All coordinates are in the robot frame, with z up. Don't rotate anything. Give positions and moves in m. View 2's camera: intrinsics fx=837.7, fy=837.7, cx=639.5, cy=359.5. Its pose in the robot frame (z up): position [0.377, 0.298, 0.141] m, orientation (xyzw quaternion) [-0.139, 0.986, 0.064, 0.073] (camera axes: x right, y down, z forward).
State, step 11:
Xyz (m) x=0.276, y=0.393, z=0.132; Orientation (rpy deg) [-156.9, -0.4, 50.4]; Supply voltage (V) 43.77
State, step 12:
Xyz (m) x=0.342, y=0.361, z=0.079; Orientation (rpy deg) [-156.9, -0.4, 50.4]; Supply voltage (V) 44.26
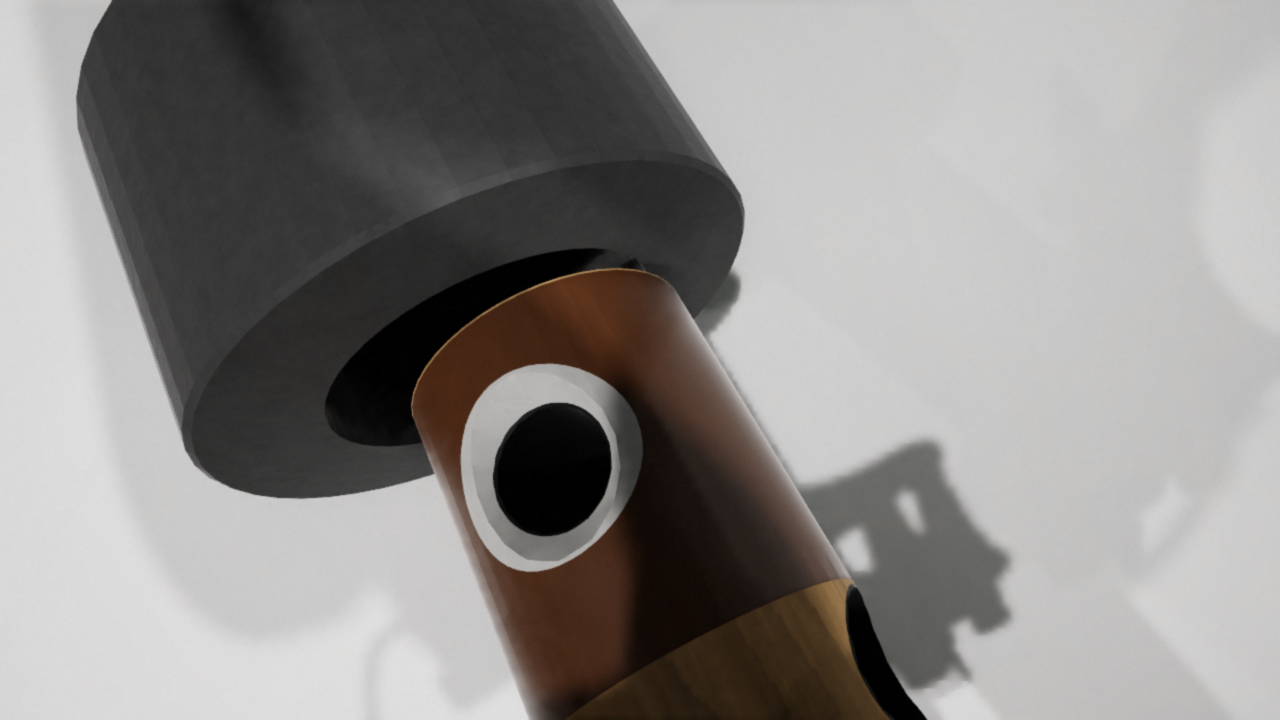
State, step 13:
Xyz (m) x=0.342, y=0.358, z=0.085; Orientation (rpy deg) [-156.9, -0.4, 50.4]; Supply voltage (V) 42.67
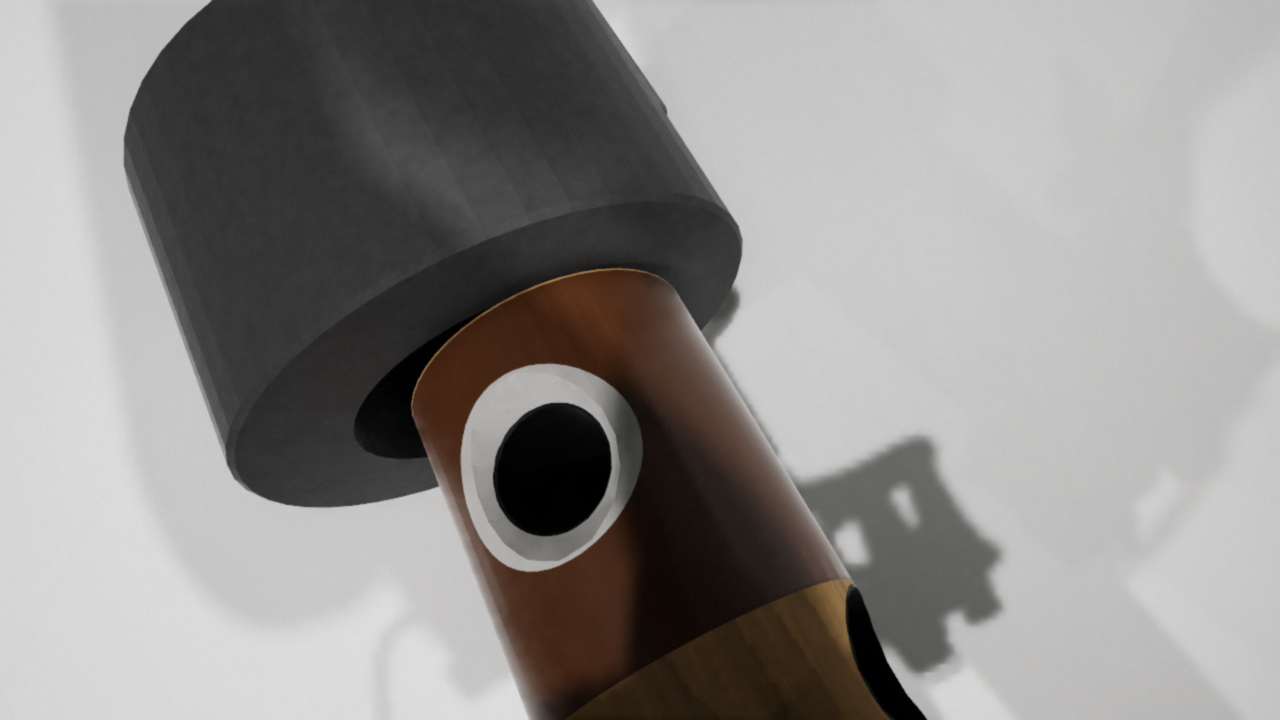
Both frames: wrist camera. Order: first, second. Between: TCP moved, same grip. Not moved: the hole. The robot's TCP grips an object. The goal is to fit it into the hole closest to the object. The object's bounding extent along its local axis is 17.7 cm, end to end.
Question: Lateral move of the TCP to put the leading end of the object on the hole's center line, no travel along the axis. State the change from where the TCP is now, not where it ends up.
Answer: x=0.003, y=0.005, z=-0.003
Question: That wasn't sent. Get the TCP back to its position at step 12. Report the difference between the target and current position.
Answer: x=0.000, y=0.003, z=-0.006
